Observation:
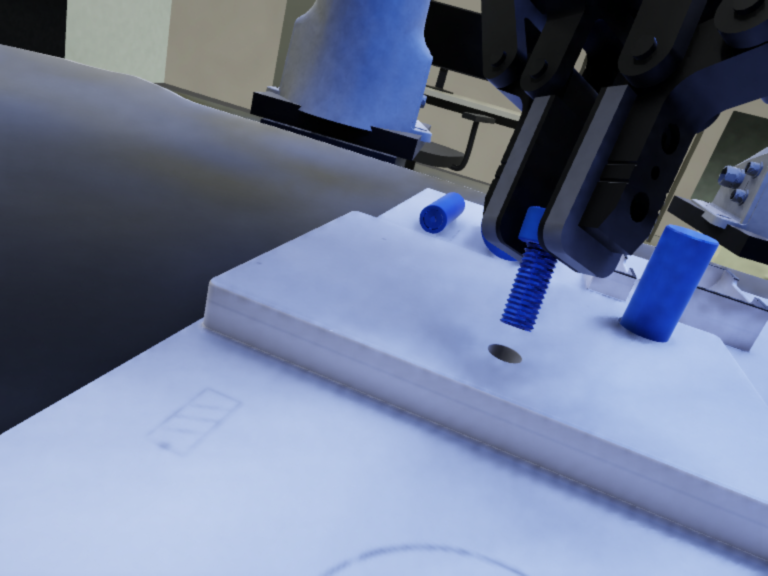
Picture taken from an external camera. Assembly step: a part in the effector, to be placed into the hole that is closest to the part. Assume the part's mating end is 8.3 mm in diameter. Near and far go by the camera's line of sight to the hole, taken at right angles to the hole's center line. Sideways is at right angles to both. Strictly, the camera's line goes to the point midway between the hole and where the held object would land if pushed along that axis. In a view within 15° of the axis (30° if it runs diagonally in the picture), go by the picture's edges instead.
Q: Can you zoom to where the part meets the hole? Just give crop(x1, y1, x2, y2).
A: crop(400, 200, 630, 430)
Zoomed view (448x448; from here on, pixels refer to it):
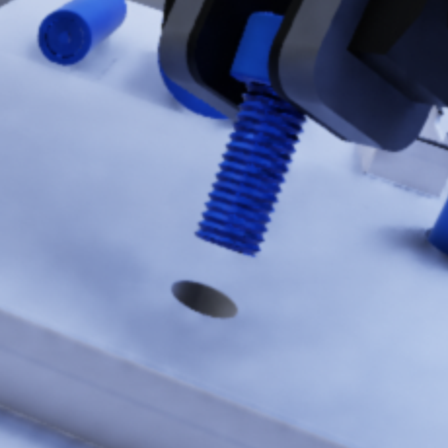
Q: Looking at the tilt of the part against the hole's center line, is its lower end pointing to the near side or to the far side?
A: near side
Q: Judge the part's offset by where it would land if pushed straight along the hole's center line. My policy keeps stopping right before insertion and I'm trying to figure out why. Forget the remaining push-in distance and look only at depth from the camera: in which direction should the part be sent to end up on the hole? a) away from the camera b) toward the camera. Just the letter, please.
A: a
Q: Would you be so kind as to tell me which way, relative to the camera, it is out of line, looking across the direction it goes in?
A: Toward the camera
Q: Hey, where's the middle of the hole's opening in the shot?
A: (204, 298)
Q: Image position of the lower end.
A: (225, 246)
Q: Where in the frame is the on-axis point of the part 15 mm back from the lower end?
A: (266, 132)
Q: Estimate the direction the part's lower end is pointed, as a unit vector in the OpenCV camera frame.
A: [-0.32, 0.94, 0.07]
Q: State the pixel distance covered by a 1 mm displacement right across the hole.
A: 7.7
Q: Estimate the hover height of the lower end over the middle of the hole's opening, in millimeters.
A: 10.5 mm
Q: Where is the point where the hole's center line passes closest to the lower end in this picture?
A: (231, 230)
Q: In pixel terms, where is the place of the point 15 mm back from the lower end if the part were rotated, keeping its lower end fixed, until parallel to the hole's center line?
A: (269, 137)
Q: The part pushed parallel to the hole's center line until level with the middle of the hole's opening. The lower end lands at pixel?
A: (197, 317)
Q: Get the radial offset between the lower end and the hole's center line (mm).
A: 6.2 mm
